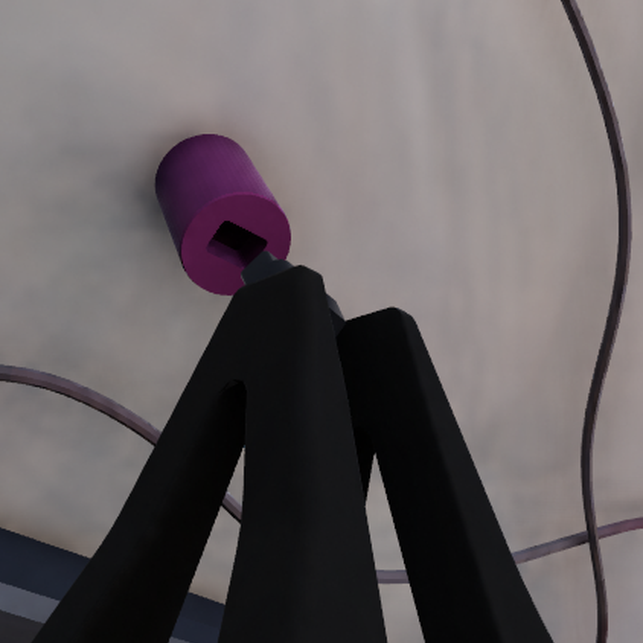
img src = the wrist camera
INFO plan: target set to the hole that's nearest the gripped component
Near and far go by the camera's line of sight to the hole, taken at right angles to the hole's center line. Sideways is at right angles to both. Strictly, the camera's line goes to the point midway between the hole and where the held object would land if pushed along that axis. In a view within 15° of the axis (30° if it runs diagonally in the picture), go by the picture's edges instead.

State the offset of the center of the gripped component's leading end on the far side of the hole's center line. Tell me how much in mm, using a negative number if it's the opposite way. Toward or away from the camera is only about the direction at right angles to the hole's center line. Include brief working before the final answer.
Leading end at (270, 276), hole at (236, 245)
Gap along the axis ≈ 24.9 mm
Pushed straight in, it lands at (229, 199)
Its miss has a component of 44.1 px nearer to the camera
Scale that way ≈ 4.97 px/mm
Offset = 44.1 / 4.97 = 8.9 mm
So: -8.9
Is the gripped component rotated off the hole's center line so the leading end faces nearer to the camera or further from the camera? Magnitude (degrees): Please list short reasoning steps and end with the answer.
If it were straight, the gripped component would be seen about 36° from end-on
It's seen about 39° from end-on
Its tail end leans 39 - 36 = 3° further from the camera, so its leading end points nearer to the camera
So: 3 deg nearer
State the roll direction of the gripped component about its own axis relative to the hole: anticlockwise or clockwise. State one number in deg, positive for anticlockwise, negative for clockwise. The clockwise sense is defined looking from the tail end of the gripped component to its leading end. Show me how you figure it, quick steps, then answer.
Across its leading end, its midline runs from (257, 289) to (283, 264)
Matched to the hole, that would run from (260, 291) to (281, 262)
So it's rolled about 12° clockwise
So: -12
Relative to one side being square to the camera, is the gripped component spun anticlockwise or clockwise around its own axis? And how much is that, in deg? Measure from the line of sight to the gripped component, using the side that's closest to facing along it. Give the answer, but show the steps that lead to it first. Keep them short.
Across its leading end, its midline runs from (257, 289) to (283, 264)
Square to the camera, that would run from (254, 285) to (286, 267)
So it's rolled about 19° anticlockwise
So: 19 deg anticlockwise
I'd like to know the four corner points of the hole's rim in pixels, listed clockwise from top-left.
(224, 218), (269, 241), (248, 271), (203, 250)
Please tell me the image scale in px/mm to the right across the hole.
5.7
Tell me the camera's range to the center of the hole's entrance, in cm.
16.6 cm
